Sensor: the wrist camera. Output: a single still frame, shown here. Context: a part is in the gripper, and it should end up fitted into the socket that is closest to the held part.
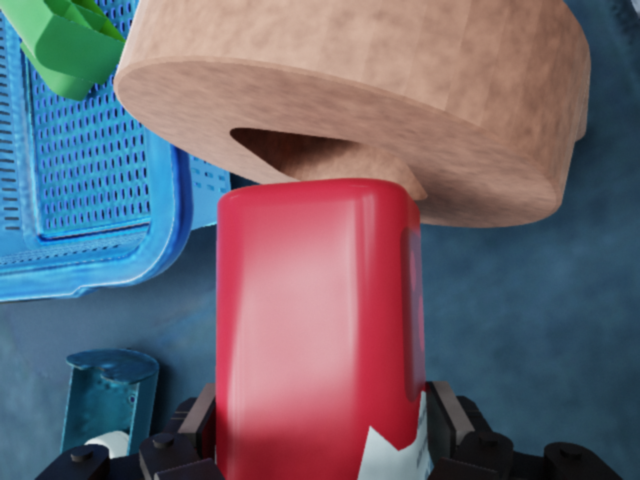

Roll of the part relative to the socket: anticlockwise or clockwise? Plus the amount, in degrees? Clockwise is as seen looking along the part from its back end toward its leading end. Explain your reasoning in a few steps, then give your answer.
Across its leading end, its midline runs from (245, 202) to (409, 190)
Matched to the socket, that would run from (249, 204) to (407, 189)
So it's rolled about 6° clockwise
=> Clockwise, 6°
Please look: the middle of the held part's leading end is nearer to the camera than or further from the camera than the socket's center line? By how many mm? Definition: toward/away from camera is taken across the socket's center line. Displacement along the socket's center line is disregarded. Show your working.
Leading end at (323, 197), socket at (332, 167)
Gap along the axis ≈ 11.8 mm
Pushed straight in, it lands at (332, 164)
Its miss has a component of 2.9 px nearer to the camera
Scale that way ≈ 0.71 px/mm
Offset = 2.9 / 0.71 = 4.1 mm
=> Nearer, 4.1 mm
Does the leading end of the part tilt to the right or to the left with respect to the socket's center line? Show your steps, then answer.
Leading end at (323, 197)
50 mm back along its center line: (326, 345)
If it were straight, that would be at (285, 340)
The difference has a component of 41.0 px to the right
At about 3.02 px/mm, that's 41.0 / 3.02 = 13.6 mm
Its back end leans asin(13.6 / 50) = 16° that way, so its leading end points to the left
=> Left
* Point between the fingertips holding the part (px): (326, 409)
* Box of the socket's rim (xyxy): [211, 123, 434, 205]
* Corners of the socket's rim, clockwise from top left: (211, 123), (393, 145), (434, 205), (292, 181)
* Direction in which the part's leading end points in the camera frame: [-0.02, -0.99, 0.11]
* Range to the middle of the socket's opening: 18.9 cm
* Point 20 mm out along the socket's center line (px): (317, 221)
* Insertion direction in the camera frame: [0.26, -0.96, 0.11]
